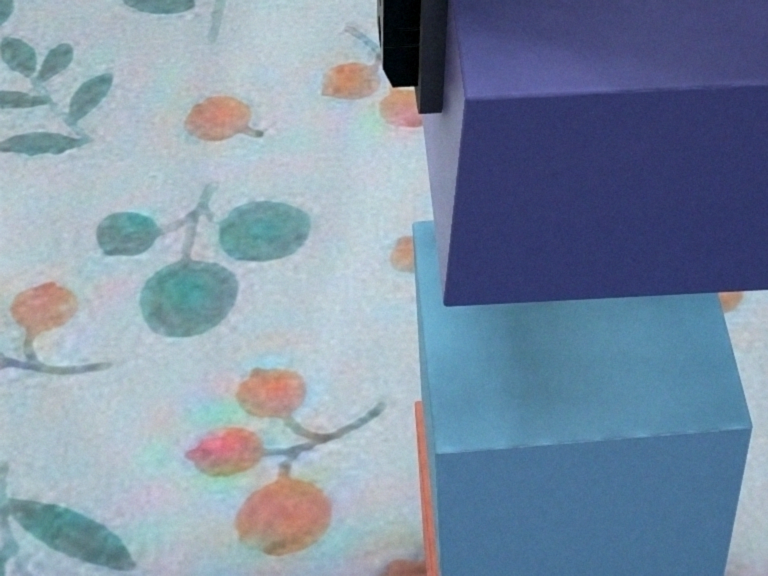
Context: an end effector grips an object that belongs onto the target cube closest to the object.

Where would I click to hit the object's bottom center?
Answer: [590, 159]
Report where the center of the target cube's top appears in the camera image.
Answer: [572, 317]
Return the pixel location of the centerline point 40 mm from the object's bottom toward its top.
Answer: [616, 41]
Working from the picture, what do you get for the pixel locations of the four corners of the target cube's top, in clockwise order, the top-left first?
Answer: [409, 219], [694, 195], [755, 427], [434, 454]
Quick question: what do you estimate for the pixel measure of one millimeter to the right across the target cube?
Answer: 4.3
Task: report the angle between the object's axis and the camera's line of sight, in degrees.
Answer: 36.6°
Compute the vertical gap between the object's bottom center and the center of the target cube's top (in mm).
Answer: 40.8 mm
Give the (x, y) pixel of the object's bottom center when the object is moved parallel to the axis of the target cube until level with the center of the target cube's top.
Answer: [583, 283]
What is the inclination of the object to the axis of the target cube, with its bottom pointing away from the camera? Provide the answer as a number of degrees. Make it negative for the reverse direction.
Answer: 9.4
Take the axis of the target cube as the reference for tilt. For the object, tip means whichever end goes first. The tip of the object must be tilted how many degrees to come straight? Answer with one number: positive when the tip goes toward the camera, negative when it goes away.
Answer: +9.4°
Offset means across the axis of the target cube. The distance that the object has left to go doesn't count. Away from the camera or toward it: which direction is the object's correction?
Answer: Toward the camera.
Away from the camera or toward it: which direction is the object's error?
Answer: Away from the camera.
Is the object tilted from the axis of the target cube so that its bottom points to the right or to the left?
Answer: left
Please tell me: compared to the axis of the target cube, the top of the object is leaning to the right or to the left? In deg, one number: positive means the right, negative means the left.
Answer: 5.5
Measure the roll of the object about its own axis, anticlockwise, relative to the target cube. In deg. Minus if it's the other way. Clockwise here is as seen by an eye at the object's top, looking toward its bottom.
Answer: 0.7
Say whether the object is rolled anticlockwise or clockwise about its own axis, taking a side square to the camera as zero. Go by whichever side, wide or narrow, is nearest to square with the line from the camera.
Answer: anticlockwise
